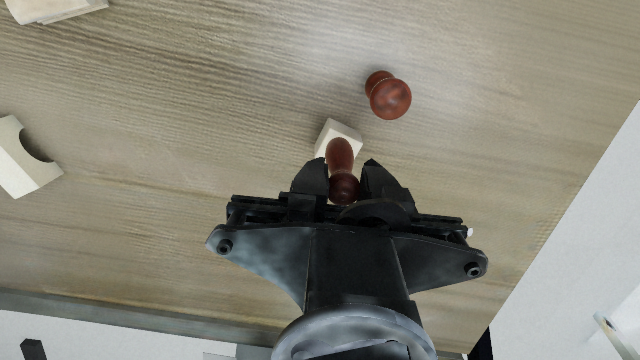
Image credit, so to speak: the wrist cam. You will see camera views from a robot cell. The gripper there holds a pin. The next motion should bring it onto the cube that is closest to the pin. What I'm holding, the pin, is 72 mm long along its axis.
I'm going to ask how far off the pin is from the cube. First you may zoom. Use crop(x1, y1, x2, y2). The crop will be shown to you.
crop(250, 100, 390, 240)
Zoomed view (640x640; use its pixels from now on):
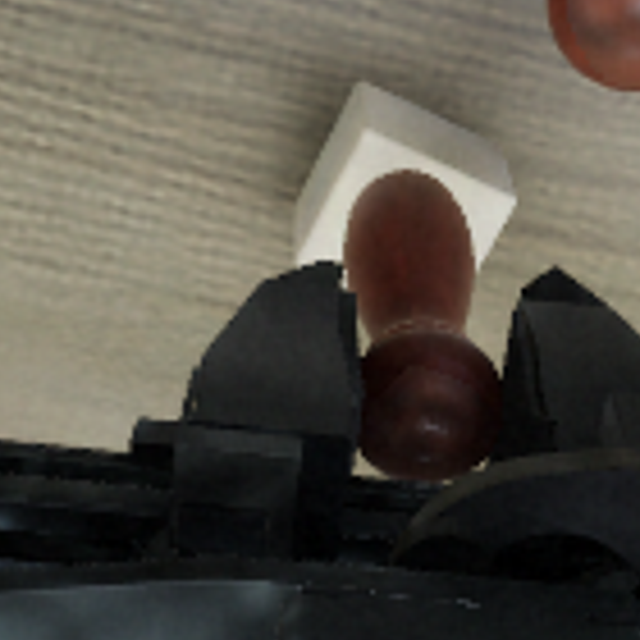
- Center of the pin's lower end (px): (404,220)
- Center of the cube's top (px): (404,234)
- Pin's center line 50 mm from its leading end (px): (419,355)
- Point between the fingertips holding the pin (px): (422,353)
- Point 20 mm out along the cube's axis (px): (409,281)
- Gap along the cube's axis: 28 mm
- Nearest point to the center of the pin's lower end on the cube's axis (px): (412,301)

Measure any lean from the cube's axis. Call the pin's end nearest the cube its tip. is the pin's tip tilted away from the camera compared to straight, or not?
yes

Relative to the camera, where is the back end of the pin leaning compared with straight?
Toward the camera

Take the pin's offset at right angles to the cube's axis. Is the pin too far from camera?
No

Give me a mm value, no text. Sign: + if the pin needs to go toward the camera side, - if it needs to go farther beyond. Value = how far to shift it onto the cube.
-14

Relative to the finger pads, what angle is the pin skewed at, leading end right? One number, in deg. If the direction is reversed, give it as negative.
0
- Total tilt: 3°
